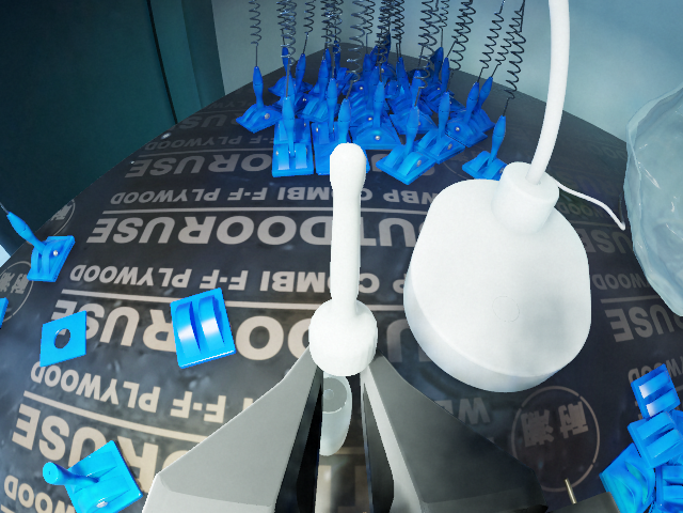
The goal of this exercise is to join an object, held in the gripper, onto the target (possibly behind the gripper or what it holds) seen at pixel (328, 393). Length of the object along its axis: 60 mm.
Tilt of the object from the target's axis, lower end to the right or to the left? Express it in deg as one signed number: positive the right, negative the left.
1
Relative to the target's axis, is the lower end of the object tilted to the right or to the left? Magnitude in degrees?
1° right
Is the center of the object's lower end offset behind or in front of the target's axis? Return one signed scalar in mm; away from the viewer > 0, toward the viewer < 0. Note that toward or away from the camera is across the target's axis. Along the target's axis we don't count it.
3
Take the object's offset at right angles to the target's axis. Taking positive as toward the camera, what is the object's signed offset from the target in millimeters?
-3 mm
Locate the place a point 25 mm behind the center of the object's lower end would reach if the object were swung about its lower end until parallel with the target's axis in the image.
(346, 297)
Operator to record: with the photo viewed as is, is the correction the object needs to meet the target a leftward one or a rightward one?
Leftward
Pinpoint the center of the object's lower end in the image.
(342, 346)
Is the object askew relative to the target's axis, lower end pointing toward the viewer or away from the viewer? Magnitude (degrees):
2° toward
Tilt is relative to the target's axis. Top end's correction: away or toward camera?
toward
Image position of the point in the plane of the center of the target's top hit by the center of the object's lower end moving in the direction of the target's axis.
(340, 385)
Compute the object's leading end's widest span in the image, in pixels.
67
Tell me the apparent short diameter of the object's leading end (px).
59
